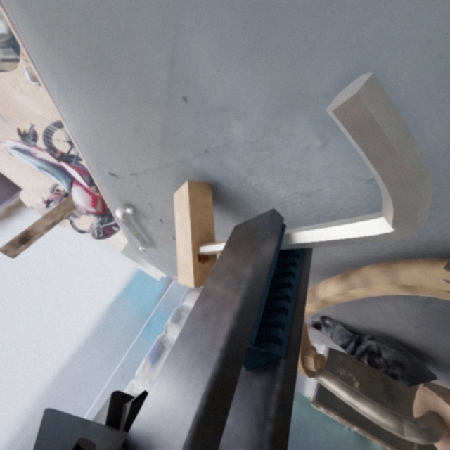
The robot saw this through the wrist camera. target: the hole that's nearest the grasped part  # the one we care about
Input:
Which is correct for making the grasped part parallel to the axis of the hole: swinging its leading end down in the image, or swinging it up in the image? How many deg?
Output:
1 degree up
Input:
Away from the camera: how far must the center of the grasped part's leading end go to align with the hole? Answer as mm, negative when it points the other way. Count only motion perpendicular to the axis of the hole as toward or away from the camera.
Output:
0.8
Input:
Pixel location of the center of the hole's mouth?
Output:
[203, 257]
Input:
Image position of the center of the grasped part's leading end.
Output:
[203, 249]
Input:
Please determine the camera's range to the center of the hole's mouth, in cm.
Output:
14.0 cm
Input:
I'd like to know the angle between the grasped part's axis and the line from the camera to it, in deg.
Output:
24
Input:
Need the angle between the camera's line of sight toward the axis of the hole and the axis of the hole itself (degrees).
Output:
24
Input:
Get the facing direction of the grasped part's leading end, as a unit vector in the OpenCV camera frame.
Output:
[-0.50, 0.17, 0.85]
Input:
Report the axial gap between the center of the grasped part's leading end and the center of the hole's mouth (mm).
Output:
3.3
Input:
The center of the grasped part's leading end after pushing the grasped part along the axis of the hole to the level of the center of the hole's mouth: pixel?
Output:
[202, 249]
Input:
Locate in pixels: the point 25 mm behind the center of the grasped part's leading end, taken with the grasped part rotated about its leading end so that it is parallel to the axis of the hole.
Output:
[221, 247]
